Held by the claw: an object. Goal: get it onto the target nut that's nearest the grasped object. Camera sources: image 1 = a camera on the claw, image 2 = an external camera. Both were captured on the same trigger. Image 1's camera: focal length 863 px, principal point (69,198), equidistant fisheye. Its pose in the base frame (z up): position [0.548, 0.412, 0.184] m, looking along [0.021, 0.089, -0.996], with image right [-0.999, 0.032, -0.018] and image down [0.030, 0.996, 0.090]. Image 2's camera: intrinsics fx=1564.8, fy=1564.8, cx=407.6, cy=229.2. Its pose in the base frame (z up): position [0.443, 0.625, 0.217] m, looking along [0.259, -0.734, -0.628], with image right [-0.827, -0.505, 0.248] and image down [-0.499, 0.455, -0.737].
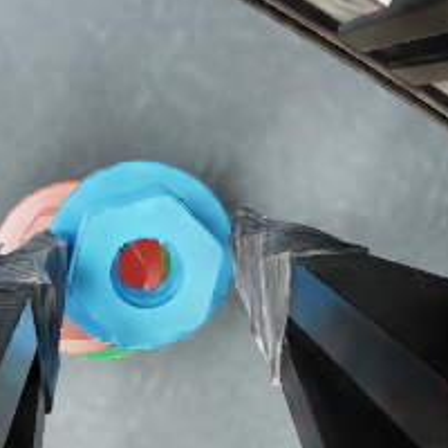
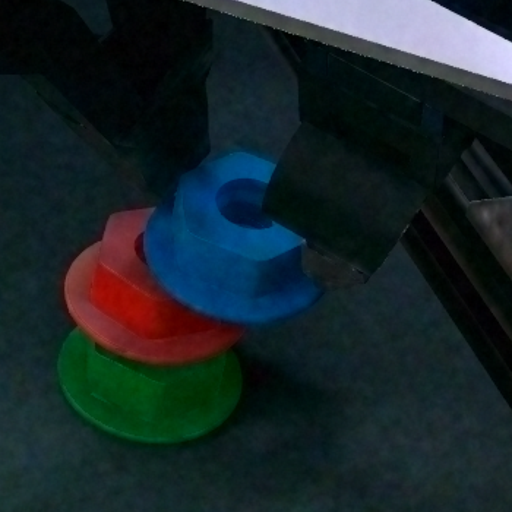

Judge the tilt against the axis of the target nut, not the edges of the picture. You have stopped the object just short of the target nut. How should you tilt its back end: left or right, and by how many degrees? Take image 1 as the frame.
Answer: Left, 2°

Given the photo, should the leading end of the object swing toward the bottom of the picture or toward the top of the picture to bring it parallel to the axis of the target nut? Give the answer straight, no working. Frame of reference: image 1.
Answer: down

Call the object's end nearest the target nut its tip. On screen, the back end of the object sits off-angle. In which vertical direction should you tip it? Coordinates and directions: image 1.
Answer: Up

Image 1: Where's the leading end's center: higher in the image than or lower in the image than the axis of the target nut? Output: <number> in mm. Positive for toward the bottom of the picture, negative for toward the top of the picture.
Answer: -4.9

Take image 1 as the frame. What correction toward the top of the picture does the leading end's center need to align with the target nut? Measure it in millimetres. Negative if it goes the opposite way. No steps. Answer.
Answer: -4.9

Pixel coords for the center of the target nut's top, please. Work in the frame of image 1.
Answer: (76,278)

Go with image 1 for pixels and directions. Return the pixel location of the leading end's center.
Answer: (140,255)

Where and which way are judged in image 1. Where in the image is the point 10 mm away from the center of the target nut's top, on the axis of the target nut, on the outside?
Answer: (75,288)

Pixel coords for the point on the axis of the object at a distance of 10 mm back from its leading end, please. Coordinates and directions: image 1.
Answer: (145,268)

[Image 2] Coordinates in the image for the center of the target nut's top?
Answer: (168,249)

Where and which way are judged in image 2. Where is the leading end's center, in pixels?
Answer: (239,253)

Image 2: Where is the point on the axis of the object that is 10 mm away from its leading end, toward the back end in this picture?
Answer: (248,214)

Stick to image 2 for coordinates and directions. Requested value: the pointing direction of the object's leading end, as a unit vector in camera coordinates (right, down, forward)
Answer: [-0.23, 0.69, 0.69]

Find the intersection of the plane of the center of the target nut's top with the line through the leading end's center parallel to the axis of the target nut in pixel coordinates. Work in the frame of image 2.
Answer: (235,270)

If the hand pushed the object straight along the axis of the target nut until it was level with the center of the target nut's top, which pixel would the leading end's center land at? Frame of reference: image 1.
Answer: (138,251)

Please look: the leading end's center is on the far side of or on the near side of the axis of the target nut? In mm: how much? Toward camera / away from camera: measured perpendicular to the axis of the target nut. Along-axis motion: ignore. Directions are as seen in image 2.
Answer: 1.6 mm to the near side
